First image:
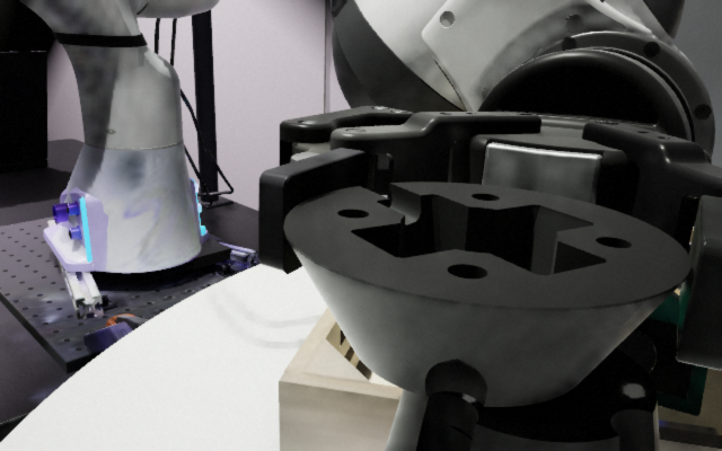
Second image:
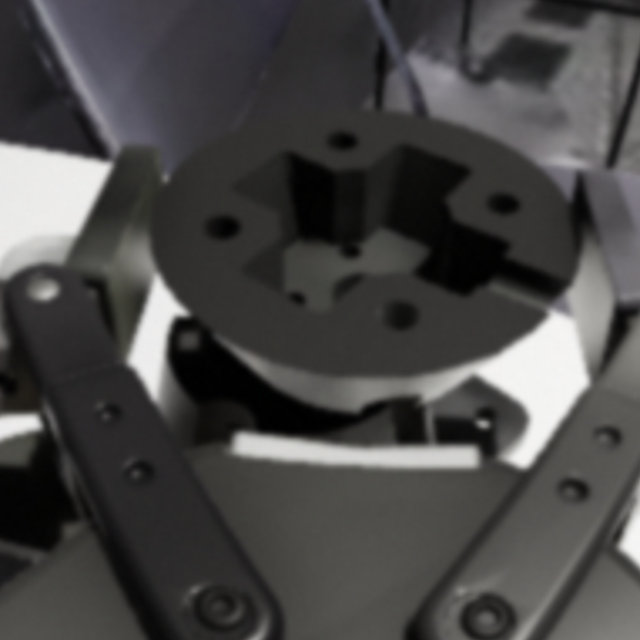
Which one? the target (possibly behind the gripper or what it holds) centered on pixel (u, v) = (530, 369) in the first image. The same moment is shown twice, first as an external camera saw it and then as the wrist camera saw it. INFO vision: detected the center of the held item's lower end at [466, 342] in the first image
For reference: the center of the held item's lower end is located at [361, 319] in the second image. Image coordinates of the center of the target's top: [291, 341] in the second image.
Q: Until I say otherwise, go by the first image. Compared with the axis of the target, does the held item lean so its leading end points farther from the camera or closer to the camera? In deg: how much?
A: closer, 1°
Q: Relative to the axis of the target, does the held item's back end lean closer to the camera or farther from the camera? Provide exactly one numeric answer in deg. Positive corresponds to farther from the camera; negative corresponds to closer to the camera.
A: +1
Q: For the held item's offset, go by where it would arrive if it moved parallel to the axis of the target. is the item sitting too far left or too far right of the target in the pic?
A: too far left
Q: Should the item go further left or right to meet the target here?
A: right
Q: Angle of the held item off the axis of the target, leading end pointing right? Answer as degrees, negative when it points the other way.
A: -1
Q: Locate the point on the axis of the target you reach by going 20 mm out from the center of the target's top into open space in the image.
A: [541, 277]
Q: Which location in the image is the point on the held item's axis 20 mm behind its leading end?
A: [475, 250]
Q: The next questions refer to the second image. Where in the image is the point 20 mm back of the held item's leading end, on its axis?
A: [365, 238]
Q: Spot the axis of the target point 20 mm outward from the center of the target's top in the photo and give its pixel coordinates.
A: [291, 260]
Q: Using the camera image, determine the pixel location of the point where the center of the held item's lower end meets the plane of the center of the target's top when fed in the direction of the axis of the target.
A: [360, 334]
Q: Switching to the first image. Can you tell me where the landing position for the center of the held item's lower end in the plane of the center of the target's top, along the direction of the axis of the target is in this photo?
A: [464, 360]
